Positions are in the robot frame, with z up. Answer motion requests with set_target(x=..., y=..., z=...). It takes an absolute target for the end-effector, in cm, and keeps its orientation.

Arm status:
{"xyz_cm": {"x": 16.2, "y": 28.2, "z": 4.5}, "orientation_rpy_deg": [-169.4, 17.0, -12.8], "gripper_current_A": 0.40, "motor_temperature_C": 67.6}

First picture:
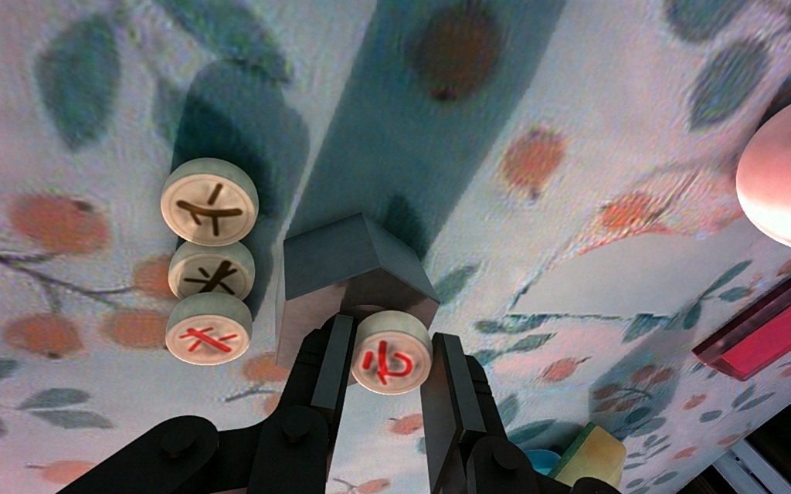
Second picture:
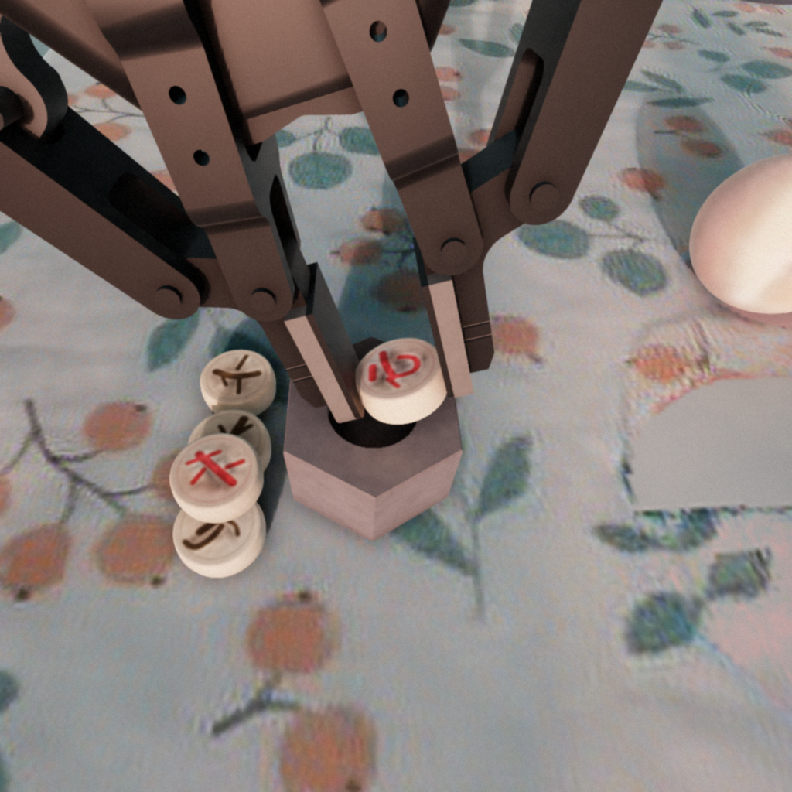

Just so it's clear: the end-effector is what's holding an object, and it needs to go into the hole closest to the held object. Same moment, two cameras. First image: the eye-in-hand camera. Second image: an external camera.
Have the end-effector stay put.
set_target(x=16.2, y=28.2, z=4.5)
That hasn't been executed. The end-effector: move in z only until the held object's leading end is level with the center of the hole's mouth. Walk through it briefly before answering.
Now at {"x": 16.2, "y": 28.2, "z": 4.5}
Move by {"x": 0.0, "y": 0.0, "z": -0.5}
x: 16.2 + 0.0 = 16.2
y: 28.2 + 0.0 = 28.2
z: 4.5 - 0.5 = 4.0
Answer: set_target(x=16.2, y=28.2, z=4.0)
